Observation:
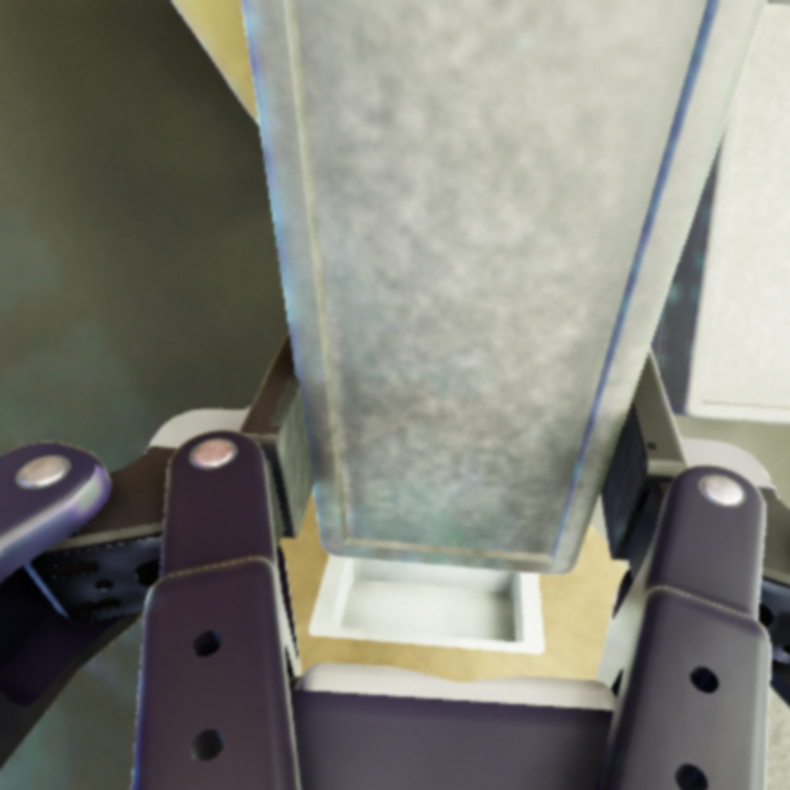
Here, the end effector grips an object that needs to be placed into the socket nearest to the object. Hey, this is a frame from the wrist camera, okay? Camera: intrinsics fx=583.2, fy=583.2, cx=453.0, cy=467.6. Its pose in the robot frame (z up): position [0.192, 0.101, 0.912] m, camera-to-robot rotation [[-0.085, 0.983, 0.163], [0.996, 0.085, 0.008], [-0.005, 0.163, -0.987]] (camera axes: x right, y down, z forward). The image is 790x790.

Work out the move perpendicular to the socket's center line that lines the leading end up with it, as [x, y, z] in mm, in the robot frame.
[-7.6, -3.9, -13.0]
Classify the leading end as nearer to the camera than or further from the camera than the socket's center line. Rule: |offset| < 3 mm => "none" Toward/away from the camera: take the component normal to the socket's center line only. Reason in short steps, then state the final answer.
Leading end at (451,519), socket at (430,592)
Gap along the axis ≈ 45.6 mm
Pushed straight in, it lands at (440,637)
Its miss has a component of 44.0 px nearer to the camera
Scale that way ≈ 2.92 px/mm
Offset = 44.0 / 2.92 = 15.1 mm
Answer: nearer
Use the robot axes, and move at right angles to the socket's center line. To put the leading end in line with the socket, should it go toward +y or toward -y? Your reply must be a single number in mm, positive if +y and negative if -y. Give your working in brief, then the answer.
Move to the right ≈ -3.8 mm, along [-0.01, 1.00, 0.00]
Move further from the camera ≈ 15.1 mm, along [-0.50, -0.01, -0.86]
y: -3.8 × 1.0 + 15.1 × -0.01 = -4.0 mm
Answer: -4.0
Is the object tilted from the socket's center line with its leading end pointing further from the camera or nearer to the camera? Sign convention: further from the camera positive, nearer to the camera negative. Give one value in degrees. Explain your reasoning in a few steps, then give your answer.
If it were straight, the object would be seen about 45° from end-on
It's seen about 42° from end-on
Its back end leans 45 - 42 = 3° nearer to the camera, so its leading end points further from the camera
Answer: 3
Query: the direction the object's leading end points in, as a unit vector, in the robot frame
[0.83, 0.01, -0.56]
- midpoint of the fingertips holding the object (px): (464,358)
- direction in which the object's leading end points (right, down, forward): [-0.06, 0.72, 0.69]
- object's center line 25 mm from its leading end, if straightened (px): (459,429)
